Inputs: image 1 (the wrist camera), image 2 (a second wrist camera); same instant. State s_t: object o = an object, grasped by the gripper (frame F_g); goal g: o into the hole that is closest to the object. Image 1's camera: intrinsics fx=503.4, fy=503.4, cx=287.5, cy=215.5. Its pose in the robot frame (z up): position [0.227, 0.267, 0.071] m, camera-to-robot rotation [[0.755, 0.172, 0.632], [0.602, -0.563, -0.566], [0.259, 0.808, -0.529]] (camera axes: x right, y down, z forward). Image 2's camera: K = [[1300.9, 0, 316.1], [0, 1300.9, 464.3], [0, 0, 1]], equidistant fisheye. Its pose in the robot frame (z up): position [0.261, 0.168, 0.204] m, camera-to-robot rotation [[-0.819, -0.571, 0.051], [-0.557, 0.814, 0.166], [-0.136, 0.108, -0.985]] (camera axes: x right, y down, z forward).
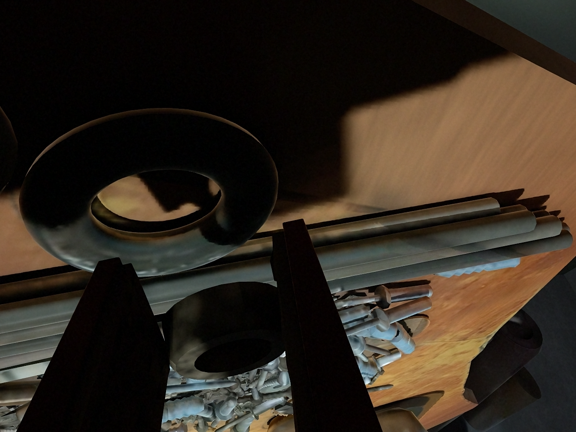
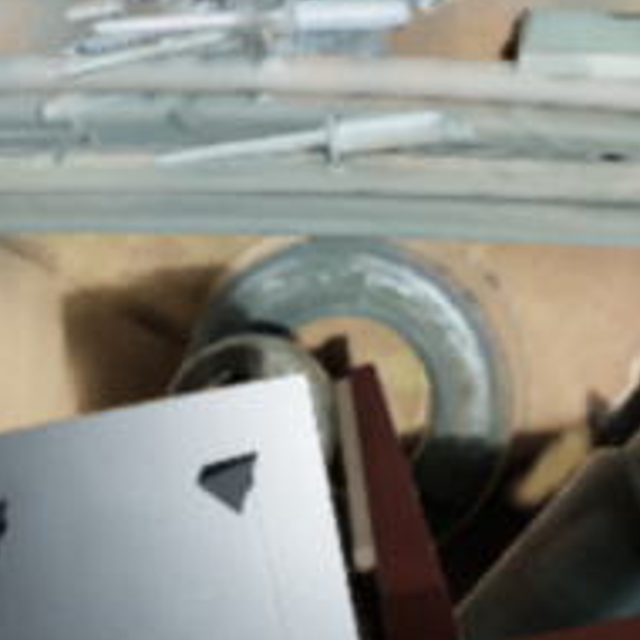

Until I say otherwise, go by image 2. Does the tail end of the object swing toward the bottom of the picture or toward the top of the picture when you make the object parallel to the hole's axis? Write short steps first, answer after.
Leading end at (255, 419)
10 mm back along its center line: (241, 427)
If it were straight, that would be at (241, 425)
The difference has a component of 2.5 px toward the bottom of the picture
At about 7.88 px/mm, that's 2.5 / 7.88 = 0.3 mm
Its tail end leans asin(0.3 / 10) = 2° that way, so its leading end points toward the top of the picture
Final answer: up

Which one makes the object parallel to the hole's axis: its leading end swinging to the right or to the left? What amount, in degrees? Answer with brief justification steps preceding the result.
Leading end at (255, 419)
10 mm back along its center line: (241, 427)
If it were straight, that would be at (241, 425)
The difference has a component of 0.2 px to the left
At about 7.76 px/mm, that's 0.2 / 7.76 = 0.0 mm
Its tail end leans asin(0.0 / 10) = 0° that way
Final answer: 0°
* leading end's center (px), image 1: (224, 313)
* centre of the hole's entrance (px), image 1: (161, 223)
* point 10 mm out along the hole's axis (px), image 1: (167, 264)
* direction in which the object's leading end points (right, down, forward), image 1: [-0.26, -0.79, 0.55]
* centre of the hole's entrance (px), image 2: (340, 406)
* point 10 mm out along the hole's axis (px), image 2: (332, 410)
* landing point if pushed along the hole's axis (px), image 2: (283, 408)
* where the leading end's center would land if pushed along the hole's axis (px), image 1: (203, 214)
